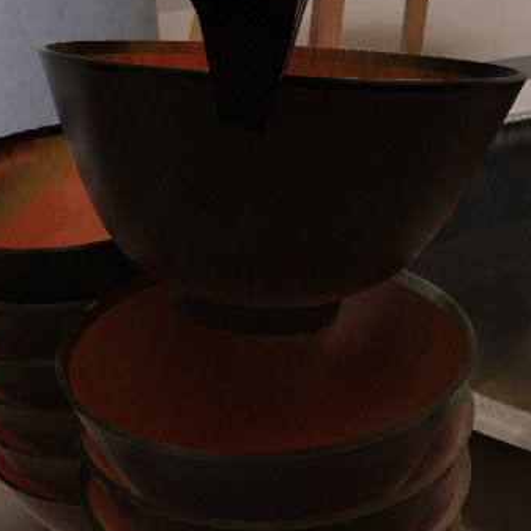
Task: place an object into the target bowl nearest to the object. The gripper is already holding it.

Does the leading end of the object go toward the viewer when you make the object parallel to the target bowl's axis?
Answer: No

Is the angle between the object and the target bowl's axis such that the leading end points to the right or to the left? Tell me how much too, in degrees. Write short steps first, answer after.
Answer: Leading end at [253, 305]
50 mm back along its center line: [271, 122]
If it were straight, that would be at [244, 129]
The difference has a component of 27.5 px to the right
At about 3.81 px/mm, that's 27.5 / 3.81 = 7.2 mm
Its top leans asin(7.2 / 50) = 8° that way, so its leading end points to the left
Answer: 8° left

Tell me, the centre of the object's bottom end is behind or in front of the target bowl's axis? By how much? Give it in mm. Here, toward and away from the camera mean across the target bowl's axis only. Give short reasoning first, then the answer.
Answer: Leading end at [253, 305], target bowl at [261, 336]
Gap along the axis ≈ 7.5 mm
Pushed straight in, it lands at [255, 328]
Its miss has a component of 8.6 px away from the viewer
Scale that way ≈ 1.63 px/mm
Offset = 8.6 / 1.63 = 5.3 mm
Answer: 5.3 mm behind

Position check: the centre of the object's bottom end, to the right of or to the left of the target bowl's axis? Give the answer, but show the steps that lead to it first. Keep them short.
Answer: Leading end at [253, 305], target bowl at [261, 336]
Gap along the axis ≈ 7.5 mm
Pushed straight in, it lands at [255, 328]
Its miss has a component of 6.2 px to the left
Scale that way ≈ 3.34 px/mm
Offset = 6.2 / 3.34 = 1.9 mm
Answer: Left
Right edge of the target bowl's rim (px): [464, 323]
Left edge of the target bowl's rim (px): [66, 349]
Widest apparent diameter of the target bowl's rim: 401 px
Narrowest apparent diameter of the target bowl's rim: 201 px
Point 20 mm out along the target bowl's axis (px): [258, 273]
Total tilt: 12°
